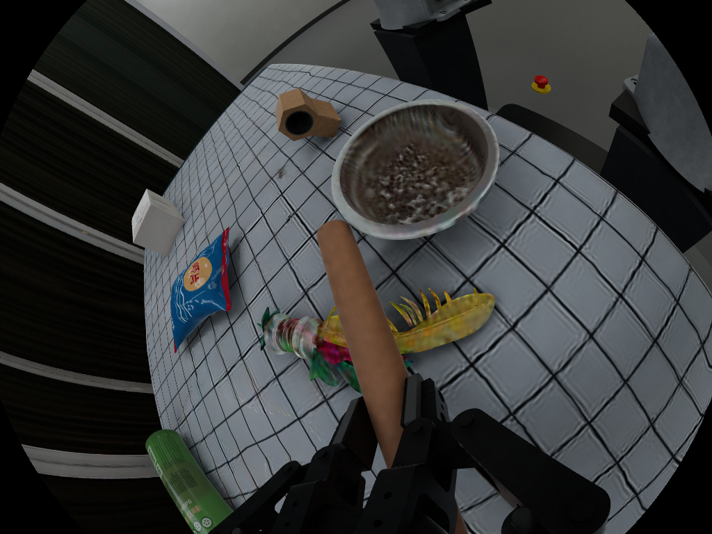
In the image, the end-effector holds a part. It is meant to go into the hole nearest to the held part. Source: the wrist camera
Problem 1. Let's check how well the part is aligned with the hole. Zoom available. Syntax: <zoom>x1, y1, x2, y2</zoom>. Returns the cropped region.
<zoom>170, 0, 510, 340</zoom>
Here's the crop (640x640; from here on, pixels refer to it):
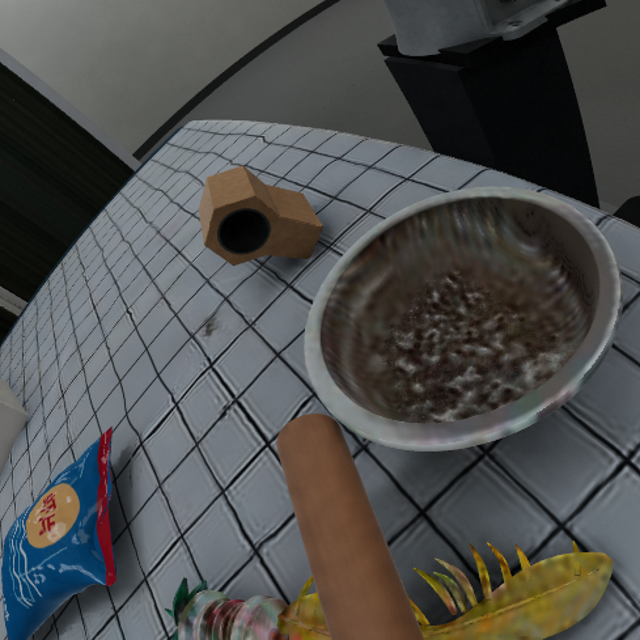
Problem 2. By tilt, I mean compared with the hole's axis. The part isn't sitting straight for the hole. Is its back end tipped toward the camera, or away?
Toward
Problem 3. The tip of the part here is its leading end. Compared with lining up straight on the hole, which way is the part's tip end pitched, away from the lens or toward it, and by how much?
Away from the lens, 7°
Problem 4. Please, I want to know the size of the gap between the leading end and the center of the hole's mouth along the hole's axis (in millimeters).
177.9 mm
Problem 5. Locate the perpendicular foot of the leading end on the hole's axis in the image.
[309, 437]
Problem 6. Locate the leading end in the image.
[308, 437]
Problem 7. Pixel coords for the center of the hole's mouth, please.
[244, 232]
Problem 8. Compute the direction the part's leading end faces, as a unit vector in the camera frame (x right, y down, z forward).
[-0.28, -0.77, 0.58]
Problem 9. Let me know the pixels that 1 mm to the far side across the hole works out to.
1.3
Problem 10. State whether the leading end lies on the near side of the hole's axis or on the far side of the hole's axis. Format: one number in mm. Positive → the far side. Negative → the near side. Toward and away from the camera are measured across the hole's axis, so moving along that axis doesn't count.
0.2
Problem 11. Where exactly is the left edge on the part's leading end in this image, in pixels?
[277, 448]
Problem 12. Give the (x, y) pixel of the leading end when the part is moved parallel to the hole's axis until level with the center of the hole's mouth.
[243, 232]
